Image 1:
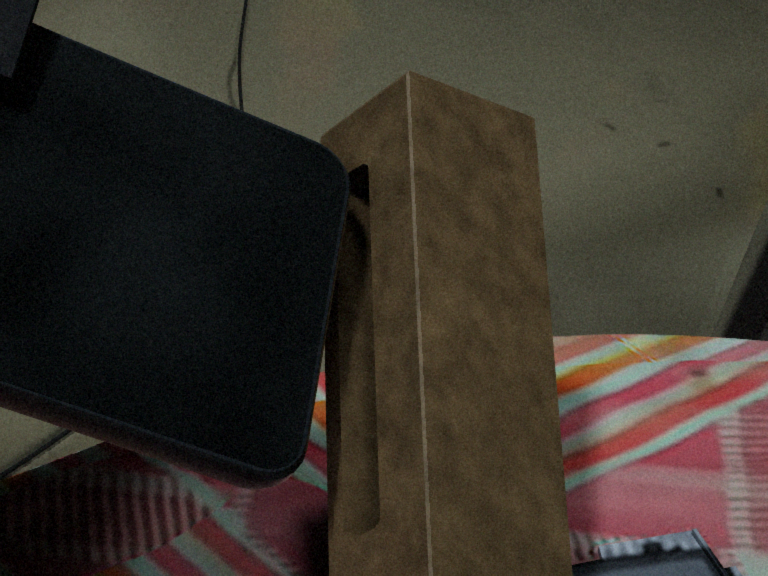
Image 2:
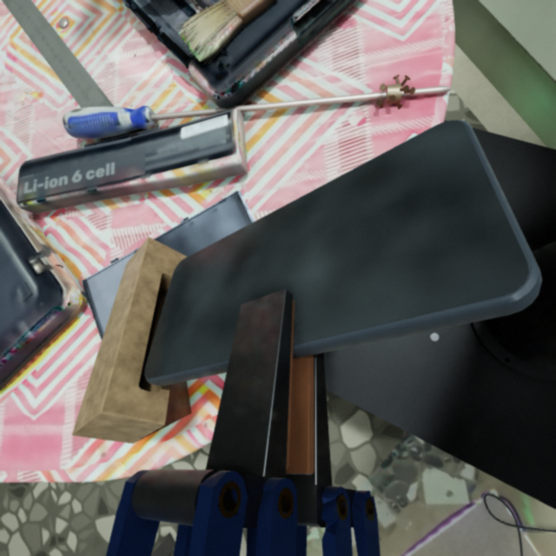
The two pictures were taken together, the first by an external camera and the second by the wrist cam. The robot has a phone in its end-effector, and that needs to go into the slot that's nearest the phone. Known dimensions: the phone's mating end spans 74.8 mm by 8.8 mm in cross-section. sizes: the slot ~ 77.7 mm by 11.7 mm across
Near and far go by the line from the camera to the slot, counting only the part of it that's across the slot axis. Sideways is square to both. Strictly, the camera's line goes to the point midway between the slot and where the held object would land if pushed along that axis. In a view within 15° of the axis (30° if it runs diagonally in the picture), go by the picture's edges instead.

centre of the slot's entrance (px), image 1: (356, 343)
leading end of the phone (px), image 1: (324, 322)
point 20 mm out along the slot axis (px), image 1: (271, 321)
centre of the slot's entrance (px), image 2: (161, 325)
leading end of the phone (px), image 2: (165, 318)
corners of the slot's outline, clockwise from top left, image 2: (162, 272), (178, 279), (160, 393), (137, 388)
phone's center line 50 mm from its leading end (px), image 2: (229, 294)
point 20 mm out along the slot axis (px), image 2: (179, 309)
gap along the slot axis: 9.2 mm
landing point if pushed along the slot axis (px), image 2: (157, 326)
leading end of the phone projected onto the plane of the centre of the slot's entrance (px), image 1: (363, 332)
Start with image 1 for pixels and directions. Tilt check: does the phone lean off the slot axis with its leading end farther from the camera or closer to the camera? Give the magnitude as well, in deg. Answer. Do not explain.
closer, 13°
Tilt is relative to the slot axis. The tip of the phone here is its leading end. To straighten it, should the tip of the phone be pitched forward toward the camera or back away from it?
The tip should be pitched back away from the camera.
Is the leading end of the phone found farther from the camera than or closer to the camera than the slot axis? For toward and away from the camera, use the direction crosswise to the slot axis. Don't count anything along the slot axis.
closer
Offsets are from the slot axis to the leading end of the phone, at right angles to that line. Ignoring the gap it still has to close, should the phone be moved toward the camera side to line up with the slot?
No
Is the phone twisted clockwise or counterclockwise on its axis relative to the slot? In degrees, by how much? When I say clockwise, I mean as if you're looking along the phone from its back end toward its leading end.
0°
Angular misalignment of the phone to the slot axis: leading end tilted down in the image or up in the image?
down
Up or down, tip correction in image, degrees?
Up 6°
